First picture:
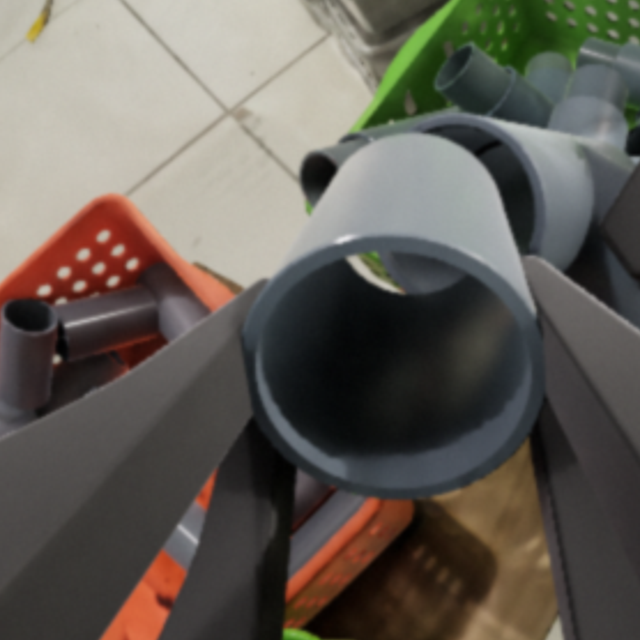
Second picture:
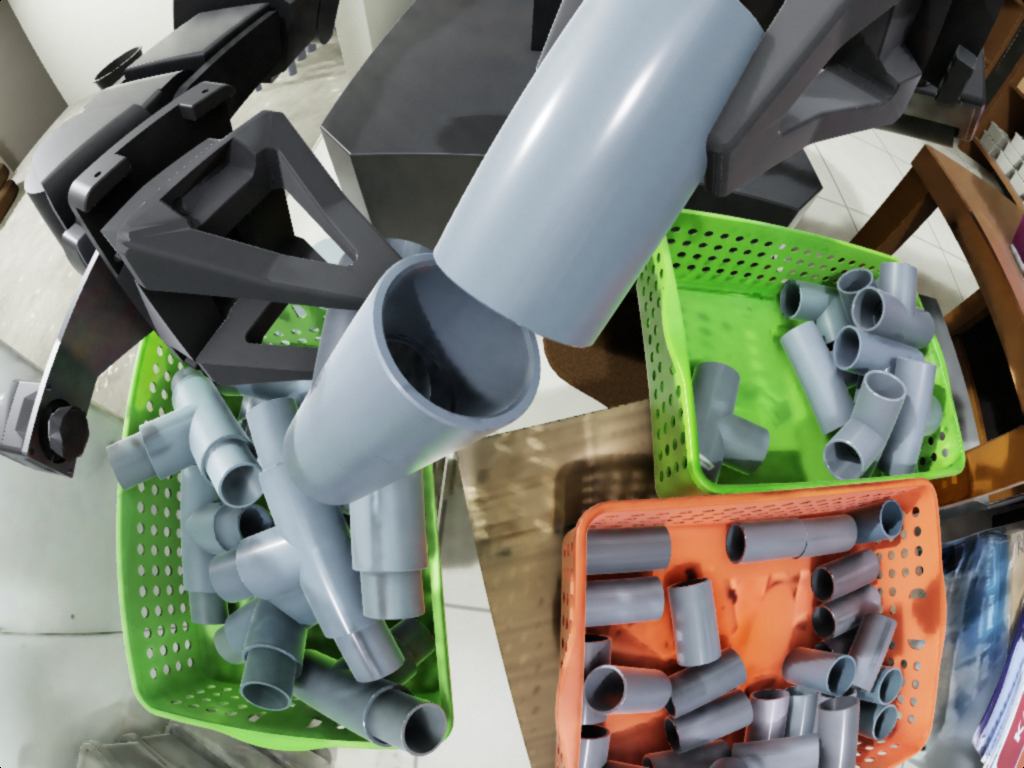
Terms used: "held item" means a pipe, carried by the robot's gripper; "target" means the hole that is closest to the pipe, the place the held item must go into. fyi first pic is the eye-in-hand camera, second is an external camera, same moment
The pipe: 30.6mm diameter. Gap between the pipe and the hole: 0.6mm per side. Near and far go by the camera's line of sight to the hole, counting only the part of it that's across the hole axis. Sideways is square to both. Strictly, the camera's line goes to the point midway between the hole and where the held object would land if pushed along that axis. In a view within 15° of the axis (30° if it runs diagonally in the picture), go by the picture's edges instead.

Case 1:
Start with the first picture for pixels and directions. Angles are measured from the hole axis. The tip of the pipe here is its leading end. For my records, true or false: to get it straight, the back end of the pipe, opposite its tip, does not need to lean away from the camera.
False
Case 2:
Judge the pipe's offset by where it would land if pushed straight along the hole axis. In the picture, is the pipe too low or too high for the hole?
It's too low in the picture.
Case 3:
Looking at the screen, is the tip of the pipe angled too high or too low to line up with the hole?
Too high
